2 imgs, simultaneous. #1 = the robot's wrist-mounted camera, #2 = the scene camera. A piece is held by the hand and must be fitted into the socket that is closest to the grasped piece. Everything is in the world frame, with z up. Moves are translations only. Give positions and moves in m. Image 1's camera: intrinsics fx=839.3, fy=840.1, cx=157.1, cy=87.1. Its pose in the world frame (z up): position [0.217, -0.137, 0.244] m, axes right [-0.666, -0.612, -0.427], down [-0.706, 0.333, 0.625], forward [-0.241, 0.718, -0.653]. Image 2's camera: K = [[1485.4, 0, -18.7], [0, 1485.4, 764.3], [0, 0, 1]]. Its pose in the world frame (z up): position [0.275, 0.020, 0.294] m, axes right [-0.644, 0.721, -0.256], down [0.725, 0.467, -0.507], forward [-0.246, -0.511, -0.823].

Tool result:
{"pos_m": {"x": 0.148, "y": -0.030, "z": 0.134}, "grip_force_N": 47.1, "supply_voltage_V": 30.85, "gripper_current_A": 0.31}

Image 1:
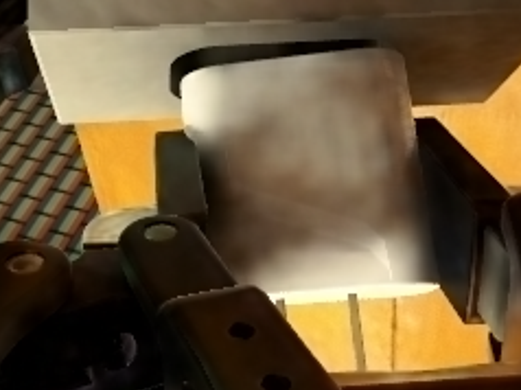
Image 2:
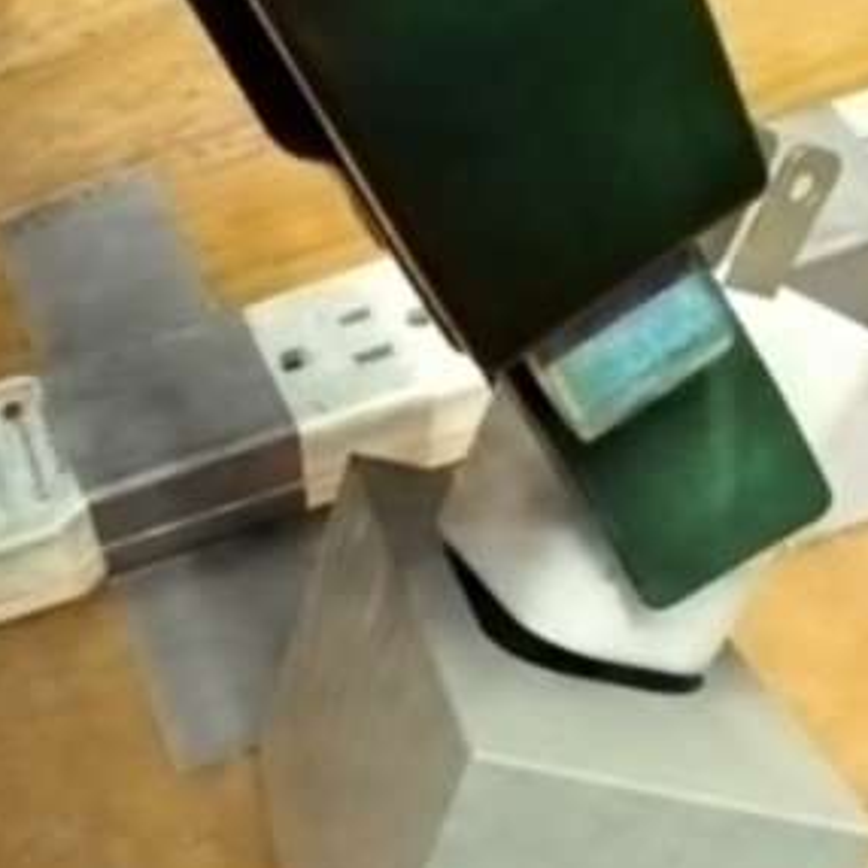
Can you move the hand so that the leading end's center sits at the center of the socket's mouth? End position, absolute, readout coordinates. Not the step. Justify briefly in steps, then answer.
Now at {"x": 0.148, "y": -0.030, "z": 0.134}
Move by {"x": 0.002, "y": 0.001, "z": 0.000}
x: 0.148 + 0.002 = 0.150
y: -0.030 + 0.001 = -0.029
z: 0.134 + 0.000 = 0.134
So: {"x": 0.150, "y": -0.029, "z": 0.134}

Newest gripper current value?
0.31 A
